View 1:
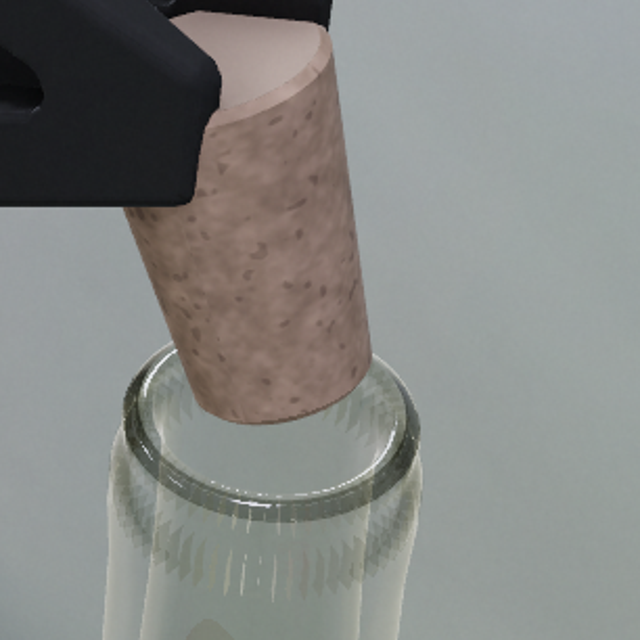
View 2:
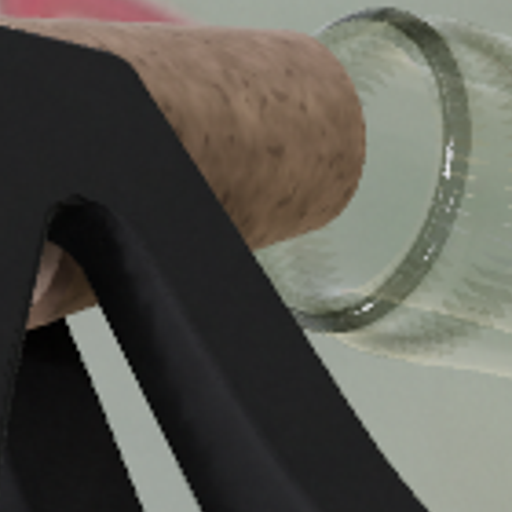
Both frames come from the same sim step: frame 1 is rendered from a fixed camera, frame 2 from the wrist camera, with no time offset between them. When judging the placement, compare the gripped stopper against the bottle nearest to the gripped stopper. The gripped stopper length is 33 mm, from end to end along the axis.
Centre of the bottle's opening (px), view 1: (272, 411)
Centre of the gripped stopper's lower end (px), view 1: (284, 381)
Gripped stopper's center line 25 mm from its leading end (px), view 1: (225, 144)
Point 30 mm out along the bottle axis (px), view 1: (297, 157)
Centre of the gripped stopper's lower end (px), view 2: (292, 130)
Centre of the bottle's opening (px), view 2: (336, 164)
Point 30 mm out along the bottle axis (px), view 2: (31, 83)
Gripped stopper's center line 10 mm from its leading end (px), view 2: (205, 142)
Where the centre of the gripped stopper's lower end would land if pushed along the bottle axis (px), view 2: (340, 143)
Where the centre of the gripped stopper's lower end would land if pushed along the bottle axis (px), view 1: (280, 423)
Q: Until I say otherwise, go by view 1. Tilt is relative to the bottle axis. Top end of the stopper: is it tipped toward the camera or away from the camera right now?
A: away
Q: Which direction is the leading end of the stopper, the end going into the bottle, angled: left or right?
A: right
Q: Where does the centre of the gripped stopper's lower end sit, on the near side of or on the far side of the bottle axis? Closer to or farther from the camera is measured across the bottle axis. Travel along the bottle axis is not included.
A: Near side
